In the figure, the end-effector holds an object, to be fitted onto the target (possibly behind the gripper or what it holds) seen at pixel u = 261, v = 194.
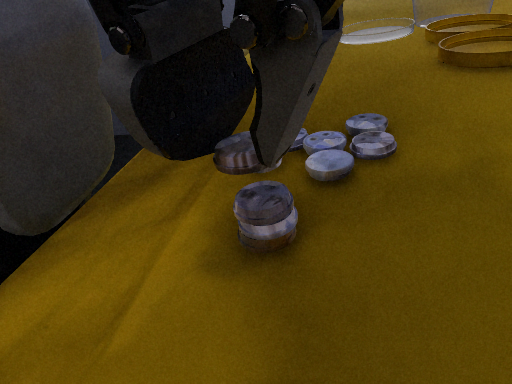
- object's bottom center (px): (248, 158)
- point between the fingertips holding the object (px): (247, 162)
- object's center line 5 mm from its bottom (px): (245, 146)
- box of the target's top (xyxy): [234, 180, 289, 210]
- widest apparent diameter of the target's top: 55 px
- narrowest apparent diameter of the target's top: 29 px
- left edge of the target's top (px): (233, 200)
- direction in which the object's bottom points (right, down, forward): [0.18, 0.84, 0.51]
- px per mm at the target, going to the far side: 1.2
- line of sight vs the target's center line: 58 degrees
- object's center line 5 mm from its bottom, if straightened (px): (245, 146)
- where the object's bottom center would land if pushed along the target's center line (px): (256, 202)
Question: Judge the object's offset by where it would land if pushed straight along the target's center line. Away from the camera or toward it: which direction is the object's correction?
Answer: Away from the camera.
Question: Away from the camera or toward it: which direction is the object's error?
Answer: Toward the camera.
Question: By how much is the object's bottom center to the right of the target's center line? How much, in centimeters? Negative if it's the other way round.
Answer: -0.24
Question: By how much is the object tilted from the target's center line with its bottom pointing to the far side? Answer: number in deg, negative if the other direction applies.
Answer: -1
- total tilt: 1 degree
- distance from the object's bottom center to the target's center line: 0.55 cm
